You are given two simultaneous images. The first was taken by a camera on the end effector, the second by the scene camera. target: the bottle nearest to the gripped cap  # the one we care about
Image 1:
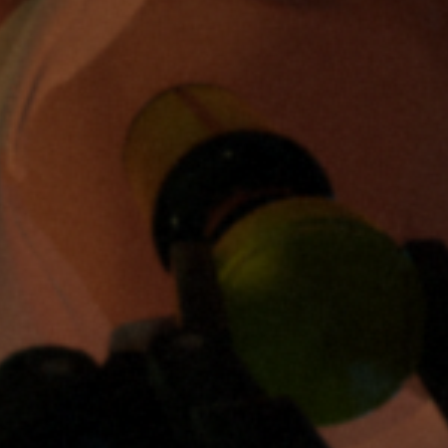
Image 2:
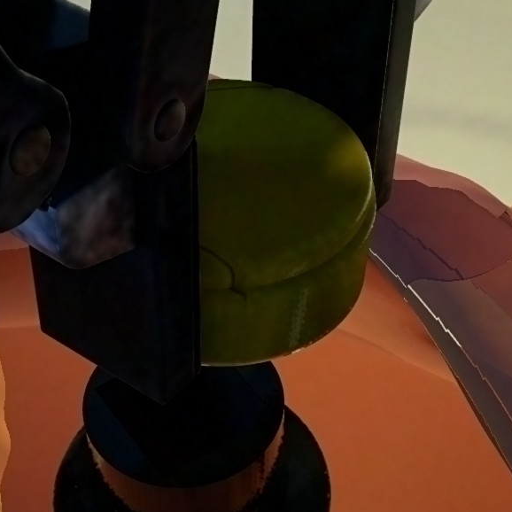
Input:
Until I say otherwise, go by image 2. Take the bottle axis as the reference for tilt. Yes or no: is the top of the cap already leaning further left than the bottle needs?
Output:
no
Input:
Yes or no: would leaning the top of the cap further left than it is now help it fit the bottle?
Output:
yes
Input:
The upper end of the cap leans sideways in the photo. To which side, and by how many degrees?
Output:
Right, 2°
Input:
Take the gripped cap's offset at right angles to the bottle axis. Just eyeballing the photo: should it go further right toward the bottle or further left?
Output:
It should go further left.
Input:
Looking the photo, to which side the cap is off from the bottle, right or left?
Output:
Right
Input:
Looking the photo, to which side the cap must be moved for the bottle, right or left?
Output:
Left
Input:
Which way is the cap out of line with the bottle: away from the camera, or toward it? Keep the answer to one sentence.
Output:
It is out of line toward the camera.
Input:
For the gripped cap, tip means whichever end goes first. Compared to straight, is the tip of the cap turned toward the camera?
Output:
Yes
